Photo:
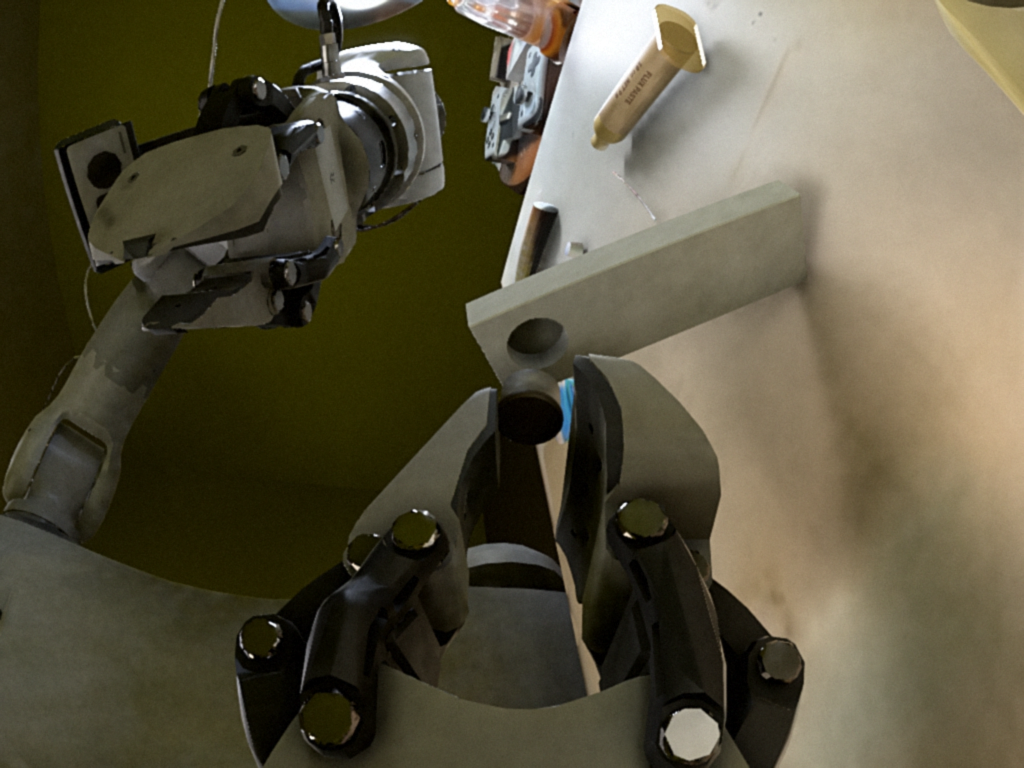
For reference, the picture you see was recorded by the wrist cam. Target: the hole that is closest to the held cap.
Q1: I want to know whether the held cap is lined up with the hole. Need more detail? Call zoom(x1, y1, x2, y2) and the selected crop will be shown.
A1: zoom(450, 290, 620, 460)
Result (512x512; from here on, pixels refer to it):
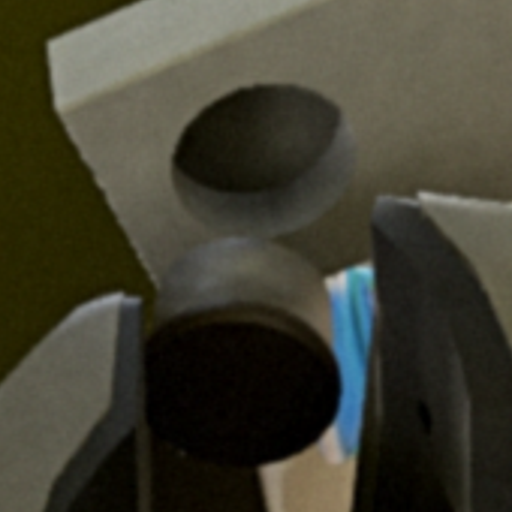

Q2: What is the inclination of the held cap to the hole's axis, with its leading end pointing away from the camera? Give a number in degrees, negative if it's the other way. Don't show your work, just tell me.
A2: 4.3

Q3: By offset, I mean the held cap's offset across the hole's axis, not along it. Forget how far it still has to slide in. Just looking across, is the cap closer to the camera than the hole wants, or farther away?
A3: farther away

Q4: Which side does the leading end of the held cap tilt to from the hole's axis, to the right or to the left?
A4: Right

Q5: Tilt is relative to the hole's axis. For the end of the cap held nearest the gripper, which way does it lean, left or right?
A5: left

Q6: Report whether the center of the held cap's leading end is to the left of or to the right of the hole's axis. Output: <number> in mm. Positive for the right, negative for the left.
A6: -5.0

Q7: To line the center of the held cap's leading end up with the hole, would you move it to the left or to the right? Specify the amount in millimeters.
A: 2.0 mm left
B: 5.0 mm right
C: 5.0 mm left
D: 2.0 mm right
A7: B

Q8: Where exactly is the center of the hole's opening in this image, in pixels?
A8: [264, 163]

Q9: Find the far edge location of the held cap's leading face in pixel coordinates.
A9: [261, 375]

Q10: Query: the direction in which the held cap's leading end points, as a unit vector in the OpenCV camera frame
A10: [0.07, -0.61, 0.79]

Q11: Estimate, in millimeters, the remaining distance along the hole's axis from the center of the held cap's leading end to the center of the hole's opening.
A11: 8.4 mm

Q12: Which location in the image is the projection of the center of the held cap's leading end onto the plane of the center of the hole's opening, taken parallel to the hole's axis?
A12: [228, 247]

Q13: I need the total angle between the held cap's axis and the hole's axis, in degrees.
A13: 12.0°
